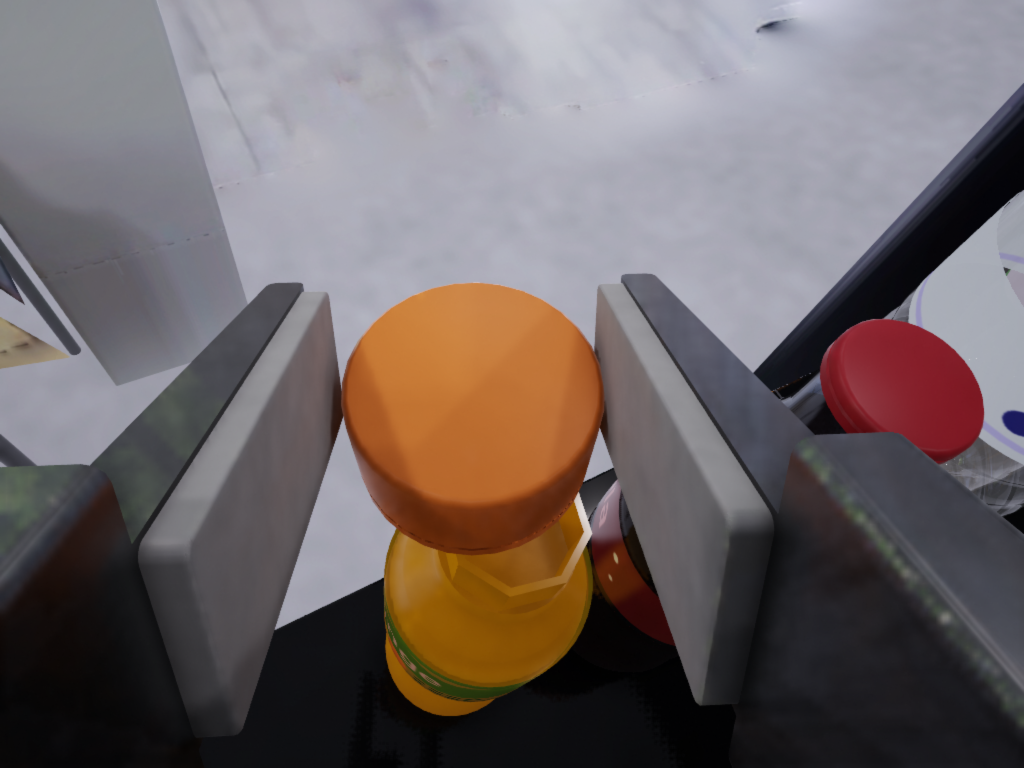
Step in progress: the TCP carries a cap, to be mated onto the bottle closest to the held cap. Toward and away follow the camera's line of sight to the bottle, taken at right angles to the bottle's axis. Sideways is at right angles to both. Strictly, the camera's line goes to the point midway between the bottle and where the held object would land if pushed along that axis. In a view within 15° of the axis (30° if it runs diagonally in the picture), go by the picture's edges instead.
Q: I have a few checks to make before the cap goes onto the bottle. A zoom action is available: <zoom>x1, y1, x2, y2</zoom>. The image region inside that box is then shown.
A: <zoom>200, 180, 690, 670</zoom>
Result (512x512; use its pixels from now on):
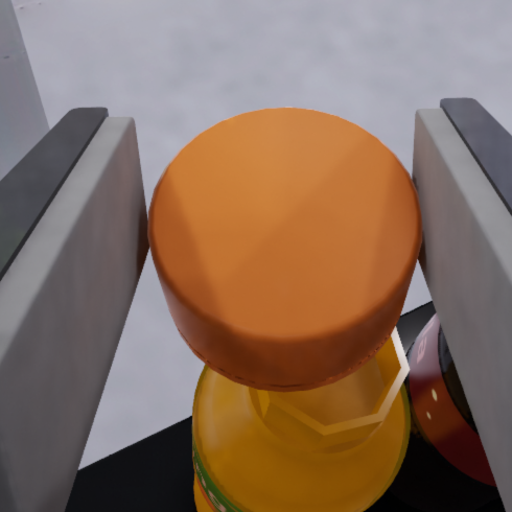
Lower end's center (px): (287, 276)
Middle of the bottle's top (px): (333, 356)
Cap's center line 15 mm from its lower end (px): (286, 221)
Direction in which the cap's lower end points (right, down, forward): [-0.04, 0.51, 0.86]
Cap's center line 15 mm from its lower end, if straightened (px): (301, 224)
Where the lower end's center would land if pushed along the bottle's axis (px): (268, 344)
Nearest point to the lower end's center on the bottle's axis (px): (369, 290)
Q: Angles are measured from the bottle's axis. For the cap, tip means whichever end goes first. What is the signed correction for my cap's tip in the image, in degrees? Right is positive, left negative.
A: -7°
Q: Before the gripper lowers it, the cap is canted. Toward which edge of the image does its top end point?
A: Left
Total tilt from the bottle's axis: 7°
